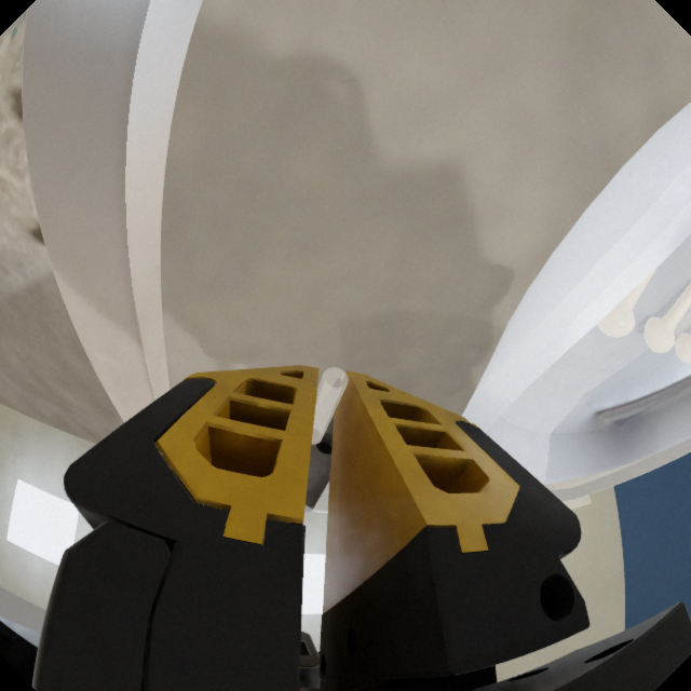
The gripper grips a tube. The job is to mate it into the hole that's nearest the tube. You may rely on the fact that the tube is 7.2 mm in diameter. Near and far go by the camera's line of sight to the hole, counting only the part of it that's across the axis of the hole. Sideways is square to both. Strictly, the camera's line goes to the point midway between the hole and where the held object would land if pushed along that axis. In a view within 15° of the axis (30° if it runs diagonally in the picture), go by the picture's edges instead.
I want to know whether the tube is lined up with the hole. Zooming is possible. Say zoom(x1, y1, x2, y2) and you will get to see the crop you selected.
zoom(260, 360, 370, 470)
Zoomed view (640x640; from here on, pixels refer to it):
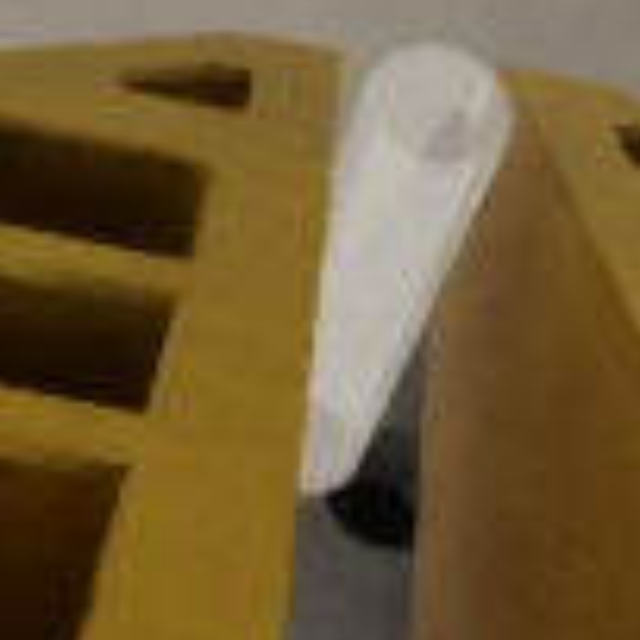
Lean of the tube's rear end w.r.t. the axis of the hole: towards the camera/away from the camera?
Away
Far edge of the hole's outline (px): [413, 430]
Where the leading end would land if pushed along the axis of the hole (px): [299, 460]
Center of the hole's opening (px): [389, 486]
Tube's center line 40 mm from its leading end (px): [432, 121]
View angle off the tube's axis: 22.2 degrees
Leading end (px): [306, 440]
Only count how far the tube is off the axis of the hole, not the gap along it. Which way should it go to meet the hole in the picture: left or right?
Right
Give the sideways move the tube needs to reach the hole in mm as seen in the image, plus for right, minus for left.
+6.0 mm
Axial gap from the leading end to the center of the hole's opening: 4.0 mm
